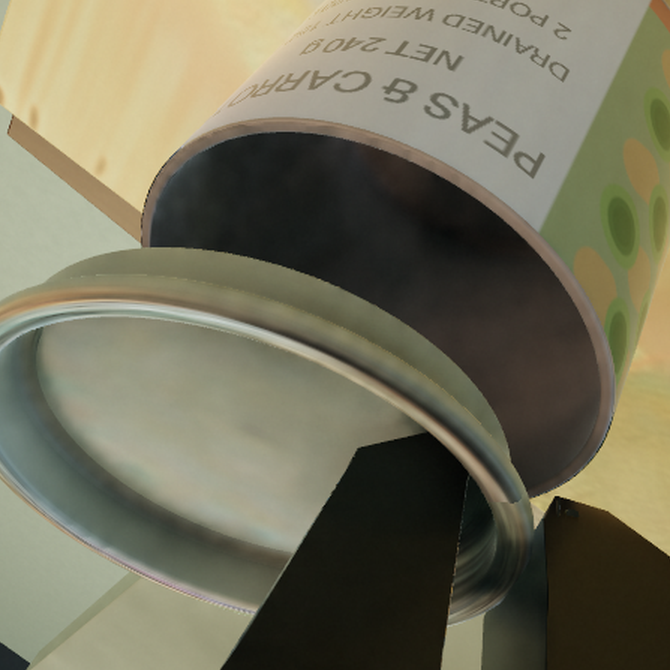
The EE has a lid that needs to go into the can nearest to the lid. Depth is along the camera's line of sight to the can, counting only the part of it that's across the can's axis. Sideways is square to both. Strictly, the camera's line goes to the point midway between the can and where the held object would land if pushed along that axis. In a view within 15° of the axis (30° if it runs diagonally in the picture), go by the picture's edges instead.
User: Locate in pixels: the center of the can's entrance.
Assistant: (357, 340)
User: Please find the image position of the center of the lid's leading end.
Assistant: (257, 427)
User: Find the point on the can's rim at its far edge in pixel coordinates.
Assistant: (288, 443)
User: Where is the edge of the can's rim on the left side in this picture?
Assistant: (153, 210)
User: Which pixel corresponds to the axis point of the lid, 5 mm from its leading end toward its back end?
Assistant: (243, 464)
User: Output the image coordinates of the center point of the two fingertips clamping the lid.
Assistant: (484, 521)
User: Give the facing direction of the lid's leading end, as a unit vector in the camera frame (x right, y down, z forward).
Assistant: [0.25, -0.71, 0.66]
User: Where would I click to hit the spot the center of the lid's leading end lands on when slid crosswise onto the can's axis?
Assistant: (299, 434)
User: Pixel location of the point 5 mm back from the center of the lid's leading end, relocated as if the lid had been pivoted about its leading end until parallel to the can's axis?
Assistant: (235, 460)
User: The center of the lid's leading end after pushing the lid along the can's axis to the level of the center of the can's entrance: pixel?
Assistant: (317, 336)
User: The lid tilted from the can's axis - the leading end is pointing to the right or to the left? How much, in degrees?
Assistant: left, 11 degrees
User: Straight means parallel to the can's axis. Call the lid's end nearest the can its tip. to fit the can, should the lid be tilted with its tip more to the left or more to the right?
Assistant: right
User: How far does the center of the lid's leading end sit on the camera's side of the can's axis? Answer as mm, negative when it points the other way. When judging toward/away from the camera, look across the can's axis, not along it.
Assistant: -4
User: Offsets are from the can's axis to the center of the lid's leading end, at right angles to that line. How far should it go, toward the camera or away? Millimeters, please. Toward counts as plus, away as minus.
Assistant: +4 mm
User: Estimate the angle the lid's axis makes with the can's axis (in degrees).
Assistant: 11 degrees
